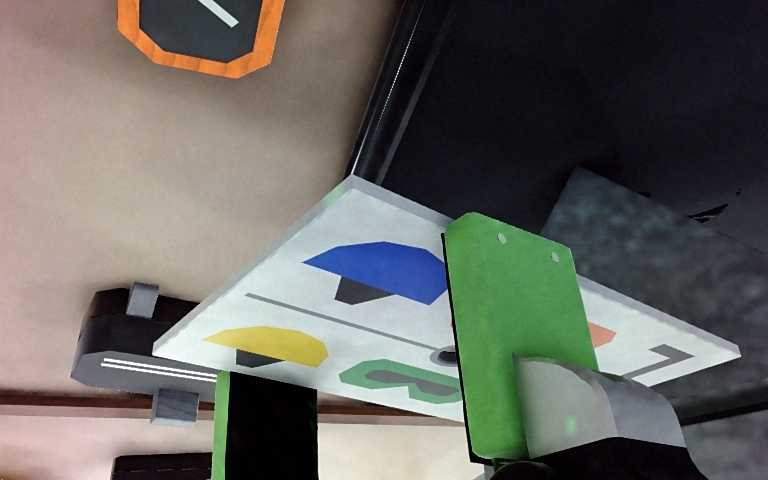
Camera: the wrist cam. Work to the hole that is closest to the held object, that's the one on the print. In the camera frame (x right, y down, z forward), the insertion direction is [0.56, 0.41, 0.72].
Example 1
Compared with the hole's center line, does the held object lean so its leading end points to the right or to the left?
right
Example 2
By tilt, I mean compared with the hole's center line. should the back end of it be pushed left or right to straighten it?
right
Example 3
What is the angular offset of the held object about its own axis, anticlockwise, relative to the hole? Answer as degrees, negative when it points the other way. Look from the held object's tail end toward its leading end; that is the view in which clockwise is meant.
-1
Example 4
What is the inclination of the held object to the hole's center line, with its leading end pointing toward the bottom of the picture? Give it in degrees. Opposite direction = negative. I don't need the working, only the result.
0
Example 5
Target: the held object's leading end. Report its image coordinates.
[607, 394]
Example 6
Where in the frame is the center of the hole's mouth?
[643, 419]
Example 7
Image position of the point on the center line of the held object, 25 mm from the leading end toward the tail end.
[546, 376]
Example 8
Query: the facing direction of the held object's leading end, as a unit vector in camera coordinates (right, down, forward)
[0.79, 0.31, 0.54]
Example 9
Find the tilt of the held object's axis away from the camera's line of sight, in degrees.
36
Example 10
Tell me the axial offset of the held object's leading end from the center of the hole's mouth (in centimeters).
3.17
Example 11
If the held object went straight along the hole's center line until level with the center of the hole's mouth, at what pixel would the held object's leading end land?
[641, 419]
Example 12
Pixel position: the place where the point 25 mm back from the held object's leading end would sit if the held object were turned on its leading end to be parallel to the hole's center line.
[574, 368]
